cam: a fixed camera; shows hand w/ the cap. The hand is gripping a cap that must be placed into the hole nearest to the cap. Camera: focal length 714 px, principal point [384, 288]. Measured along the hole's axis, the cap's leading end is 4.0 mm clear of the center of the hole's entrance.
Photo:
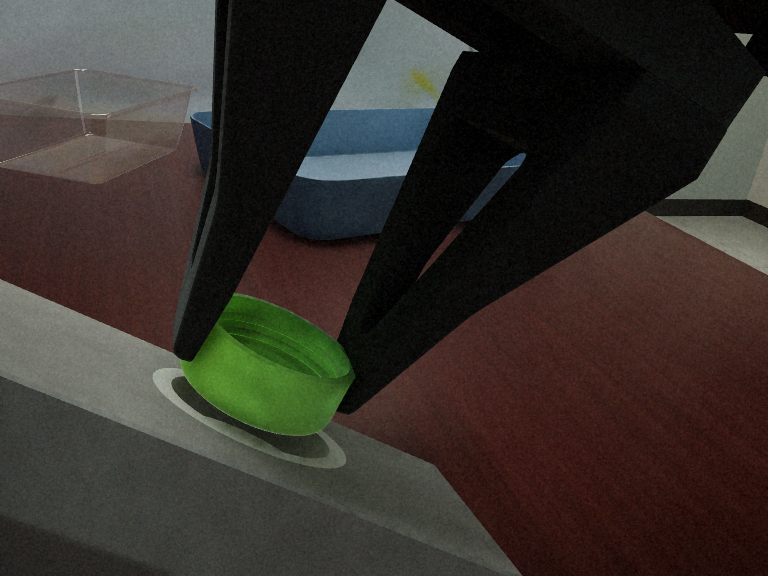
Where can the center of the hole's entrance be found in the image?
[252, 415]
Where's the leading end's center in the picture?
[254, 390]
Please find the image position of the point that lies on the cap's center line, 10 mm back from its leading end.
[276, 346]
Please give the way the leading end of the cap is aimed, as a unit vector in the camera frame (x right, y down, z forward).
[-0.47, 0.85, 0.23]
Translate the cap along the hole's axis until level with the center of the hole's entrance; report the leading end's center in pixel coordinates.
[244, 410]
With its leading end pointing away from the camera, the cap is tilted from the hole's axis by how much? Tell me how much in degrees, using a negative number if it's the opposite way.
12
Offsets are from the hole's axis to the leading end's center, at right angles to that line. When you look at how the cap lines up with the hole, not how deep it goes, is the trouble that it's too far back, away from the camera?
Yes
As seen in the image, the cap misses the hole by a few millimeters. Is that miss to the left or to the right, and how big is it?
To the left, 1.8 mm
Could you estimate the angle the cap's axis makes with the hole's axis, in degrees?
13
